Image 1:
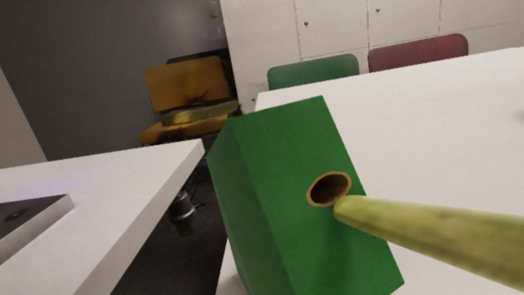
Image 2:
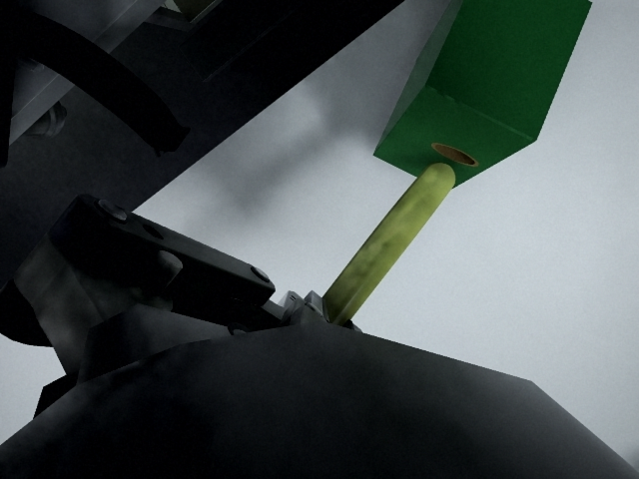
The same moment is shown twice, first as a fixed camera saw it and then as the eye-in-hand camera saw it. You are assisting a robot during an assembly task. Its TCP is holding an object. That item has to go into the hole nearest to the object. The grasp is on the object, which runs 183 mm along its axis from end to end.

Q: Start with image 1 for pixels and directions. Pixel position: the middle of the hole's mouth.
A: [329, 188]
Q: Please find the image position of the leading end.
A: [345, 206]
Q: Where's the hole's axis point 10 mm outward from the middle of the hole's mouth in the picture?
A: [349, 184]
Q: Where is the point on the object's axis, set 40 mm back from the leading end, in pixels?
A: [459, 233]
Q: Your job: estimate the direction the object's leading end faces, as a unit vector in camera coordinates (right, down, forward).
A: [-0.16, 0.11, 0.98]
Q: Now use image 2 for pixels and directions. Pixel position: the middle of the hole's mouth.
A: [454, 154]
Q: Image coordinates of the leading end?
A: [447, 167]
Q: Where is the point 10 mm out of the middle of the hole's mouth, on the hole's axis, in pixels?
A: [444, 178]
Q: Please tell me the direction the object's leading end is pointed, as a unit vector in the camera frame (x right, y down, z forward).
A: [0.62, -0.78, 0.07]
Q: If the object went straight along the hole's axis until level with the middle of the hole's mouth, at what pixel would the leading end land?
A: [449, 161]
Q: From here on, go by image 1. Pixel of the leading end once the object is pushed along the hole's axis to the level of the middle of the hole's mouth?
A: [340, 207]
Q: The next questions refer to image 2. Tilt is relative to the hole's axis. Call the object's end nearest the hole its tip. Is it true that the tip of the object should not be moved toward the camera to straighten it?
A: Yes
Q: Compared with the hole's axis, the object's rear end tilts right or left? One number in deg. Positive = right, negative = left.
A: -14
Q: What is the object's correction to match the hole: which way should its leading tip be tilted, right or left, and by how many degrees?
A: Left, 14 degrees
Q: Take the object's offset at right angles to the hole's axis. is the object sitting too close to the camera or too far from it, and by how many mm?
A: too far from the camera, 6.8 mm
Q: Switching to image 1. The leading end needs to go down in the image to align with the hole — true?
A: No
